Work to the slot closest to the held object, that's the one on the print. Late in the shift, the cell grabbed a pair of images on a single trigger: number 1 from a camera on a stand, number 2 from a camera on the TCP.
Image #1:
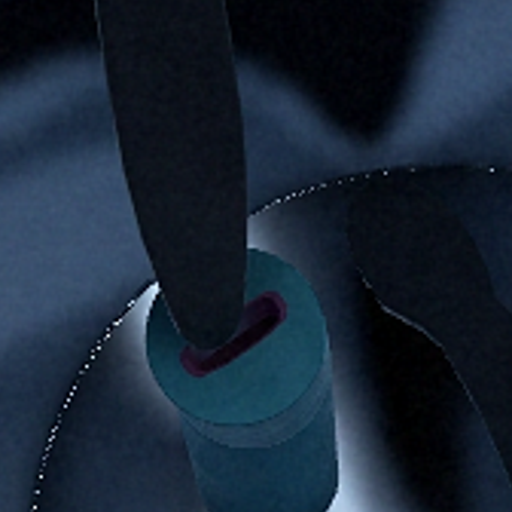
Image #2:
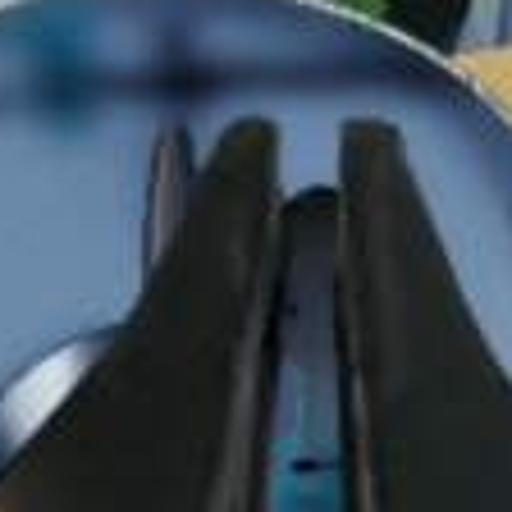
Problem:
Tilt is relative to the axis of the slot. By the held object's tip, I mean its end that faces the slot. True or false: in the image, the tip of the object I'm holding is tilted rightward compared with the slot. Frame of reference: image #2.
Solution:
True
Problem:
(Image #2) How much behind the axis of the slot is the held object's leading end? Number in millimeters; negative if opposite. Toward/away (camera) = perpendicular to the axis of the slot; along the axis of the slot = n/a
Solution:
0.5
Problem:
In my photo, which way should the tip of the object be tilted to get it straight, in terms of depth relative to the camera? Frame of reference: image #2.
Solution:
Toward the camera
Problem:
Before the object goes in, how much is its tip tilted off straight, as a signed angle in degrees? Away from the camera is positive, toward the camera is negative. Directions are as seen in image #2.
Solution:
+28.2°
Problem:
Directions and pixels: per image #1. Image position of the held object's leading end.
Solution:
(215, 338)
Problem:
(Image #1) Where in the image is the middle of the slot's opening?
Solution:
(234, 335)
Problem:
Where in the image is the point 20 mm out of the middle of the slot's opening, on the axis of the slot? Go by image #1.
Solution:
(218, 299)
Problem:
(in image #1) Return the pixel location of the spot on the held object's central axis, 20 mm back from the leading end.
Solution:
(196, 215)
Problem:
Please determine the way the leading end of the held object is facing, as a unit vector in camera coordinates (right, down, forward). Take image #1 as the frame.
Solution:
[0.06, 0.58, 0.81]
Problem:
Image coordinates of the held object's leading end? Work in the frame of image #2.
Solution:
(332, 455)
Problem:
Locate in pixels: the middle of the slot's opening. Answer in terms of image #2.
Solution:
(320, 461)
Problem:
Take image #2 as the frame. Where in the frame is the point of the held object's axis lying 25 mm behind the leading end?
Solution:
(331, 435)
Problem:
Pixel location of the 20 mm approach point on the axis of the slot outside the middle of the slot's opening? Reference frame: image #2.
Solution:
(328, 405)
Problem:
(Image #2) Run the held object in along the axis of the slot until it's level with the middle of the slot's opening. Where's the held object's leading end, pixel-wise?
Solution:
(331, 460)
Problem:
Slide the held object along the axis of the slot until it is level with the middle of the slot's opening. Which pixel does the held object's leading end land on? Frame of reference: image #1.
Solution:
(217, 341)
